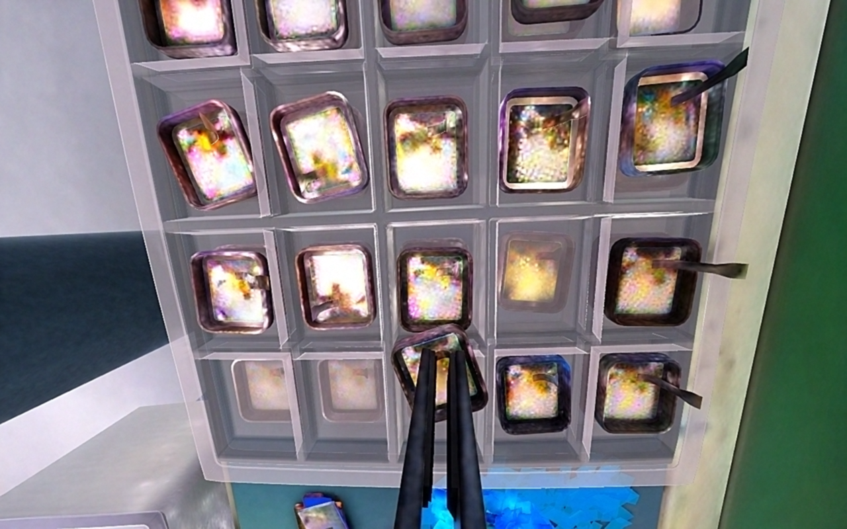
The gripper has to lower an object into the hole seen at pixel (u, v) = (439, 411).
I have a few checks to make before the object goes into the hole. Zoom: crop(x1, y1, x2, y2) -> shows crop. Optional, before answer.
crop(190, 129, 590, 529)
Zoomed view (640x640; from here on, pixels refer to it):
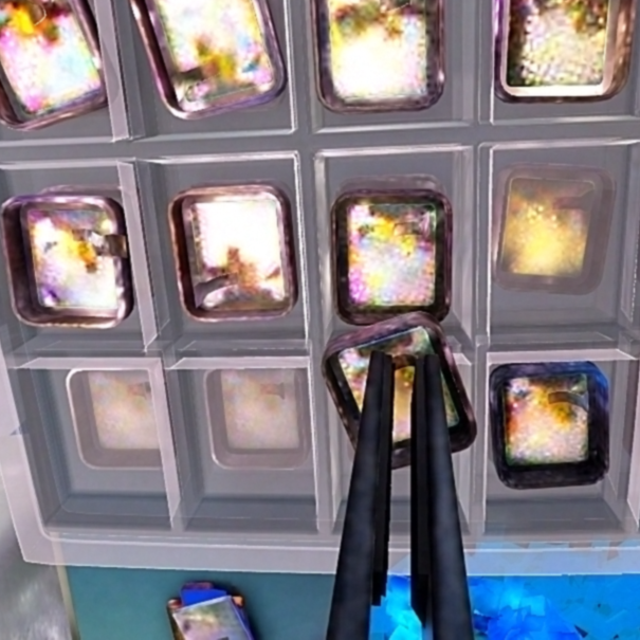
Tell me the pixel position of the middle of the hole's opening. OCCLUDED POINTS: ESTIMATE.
(399, 452)
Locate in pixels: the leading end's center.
(399, 383)
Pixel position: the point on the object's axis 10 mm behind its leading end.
(399, 402)
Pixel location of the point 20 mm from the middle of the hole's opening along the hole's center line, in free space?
(401, 502)
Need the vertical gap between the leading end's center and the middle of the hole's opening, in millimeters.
2 mm
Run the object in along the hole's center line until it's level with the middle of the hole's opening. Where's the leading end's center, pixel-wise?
(398, 379)
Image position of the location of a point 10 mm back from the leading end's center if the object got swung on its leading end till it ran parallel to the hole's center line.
(399, 402)
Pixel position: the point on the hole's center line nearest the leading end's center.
(399, 458)
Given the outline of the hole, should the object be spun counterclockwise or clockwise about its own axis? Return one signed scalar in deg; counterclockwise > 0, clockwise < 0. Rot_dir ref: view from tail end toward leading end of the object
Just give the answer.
-19
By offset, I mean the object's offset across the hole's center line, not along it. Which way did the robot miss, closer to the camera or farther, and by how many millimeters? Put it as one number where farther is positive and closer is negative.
-28 mm
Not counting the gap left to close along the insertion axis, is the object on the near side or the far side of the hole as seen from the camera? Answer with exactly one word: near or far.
near
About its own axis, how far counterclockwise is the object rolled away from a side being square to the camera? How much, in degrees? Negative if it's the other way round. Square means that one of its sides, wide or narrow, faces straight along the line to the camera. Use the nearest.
20
